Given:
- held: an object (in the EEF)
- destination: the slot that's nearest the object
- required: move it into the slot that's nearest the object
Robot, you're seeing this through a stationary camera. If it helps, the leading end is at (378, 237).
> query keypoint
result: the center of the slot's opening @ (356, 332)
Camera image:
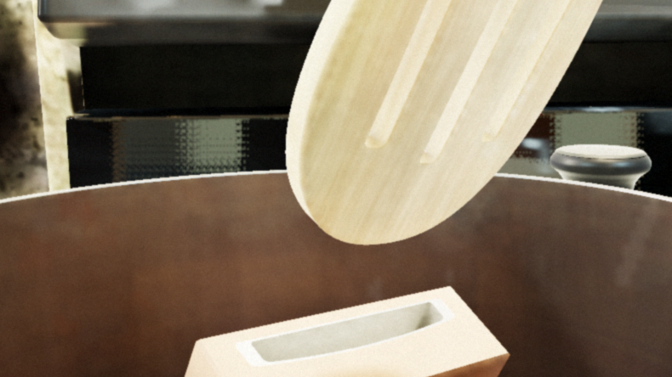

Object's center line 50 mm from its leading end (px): (477, 13)
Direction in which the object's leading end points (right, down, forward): [-0.36, 0.78, 0.52]
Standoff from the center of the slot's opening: 22.0 mm
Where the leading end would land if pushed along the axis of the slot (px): (343, 317)
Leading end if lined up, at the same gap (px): (392, 252)
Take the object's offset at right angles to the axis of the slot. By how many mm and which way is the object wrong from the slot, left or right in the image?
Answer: 3.8 mm left
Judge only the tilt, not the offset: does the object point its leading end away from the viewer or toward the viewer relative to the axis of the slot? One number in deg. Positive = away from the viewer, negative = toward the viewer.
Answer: 0
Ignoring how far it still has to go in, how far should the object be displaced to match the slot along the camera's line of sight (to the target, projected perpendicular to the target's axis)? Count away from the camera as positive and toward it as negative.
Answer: -2.8 mm
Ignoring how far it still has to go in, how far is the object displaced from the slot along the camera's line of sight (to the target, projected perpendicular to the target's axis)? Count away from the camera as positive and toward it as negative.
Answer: +2.8 mm
